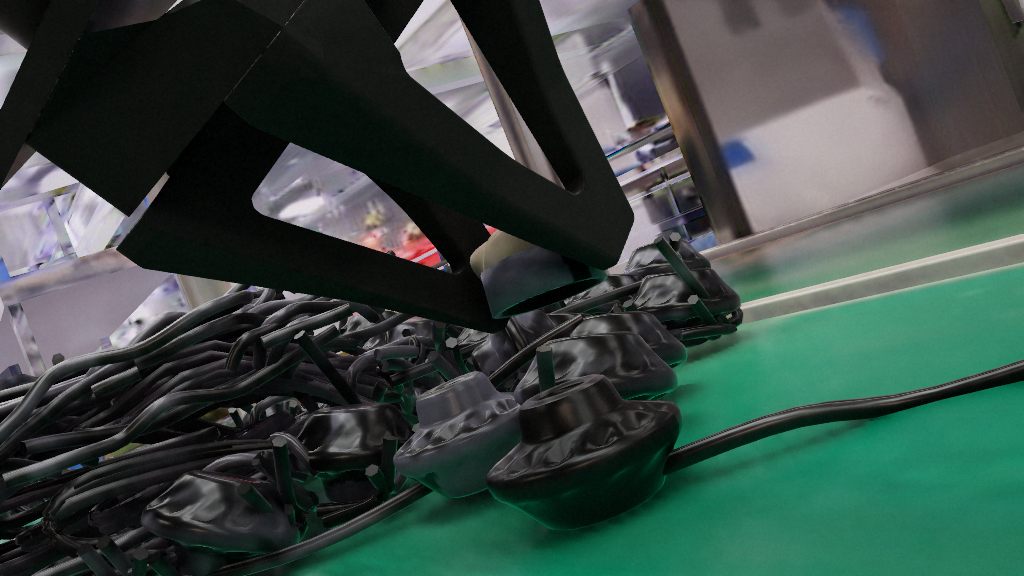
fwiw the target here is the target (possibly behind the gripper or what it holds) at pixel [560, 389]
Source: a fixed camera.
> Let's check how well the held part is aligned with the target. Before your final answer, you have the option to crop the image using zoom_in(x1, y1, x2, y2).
zoom_in(440, 190, 720, 470)
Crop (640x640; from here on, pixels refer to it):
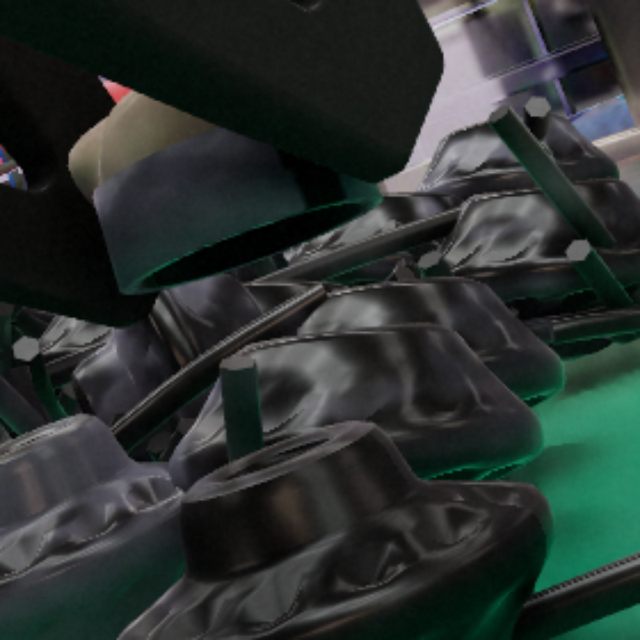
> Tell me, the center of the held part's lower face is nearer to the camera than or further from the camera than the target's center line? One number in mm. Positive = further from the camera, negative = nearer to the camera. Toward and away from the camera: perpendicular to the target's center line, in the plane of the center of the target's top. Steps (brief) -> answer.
Leading end at (252, 245), target at (275, 455)
Gap along the axis ≈ 17.3 mm
Pushed straight on, it lands at (322, 425)
Its miss has a component of 10.0 px further from the camera
Scale that way ≈ 1.37 px/mm
Offset = 10.0 / 1.37 = 7.3 mm
Answer: 7.3
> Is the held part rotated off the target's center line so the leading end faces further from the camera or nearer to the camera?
nearer
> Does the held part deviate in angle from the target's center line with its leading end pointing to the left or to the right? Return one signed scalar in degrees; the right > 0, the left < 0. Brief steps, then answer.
Leading end at (252, 245)
10 mm back along its center line: (214, 142)
If it were straight, that would be at (211, 141)
The difference has a component of 3.4 px to the right
At about 11.16 px/mm, that's 3.4 / 11.16 = 0.3 mm
Its rear end leans asin(0.3 / 10) = 2° that way, so its leading end points to the left
Answer: -2
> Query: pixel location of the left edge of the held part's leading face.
(120, 293)
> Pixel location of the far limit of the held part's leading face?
(256, 262)
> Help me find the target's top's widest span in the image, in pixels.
215 px
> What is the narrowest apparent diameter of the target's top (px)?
26 px
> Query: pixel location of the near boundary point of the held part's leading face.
(247, 227)
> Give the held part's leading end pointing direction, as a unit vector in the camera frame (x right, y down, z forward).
[0.33, 0.93, -0.15]
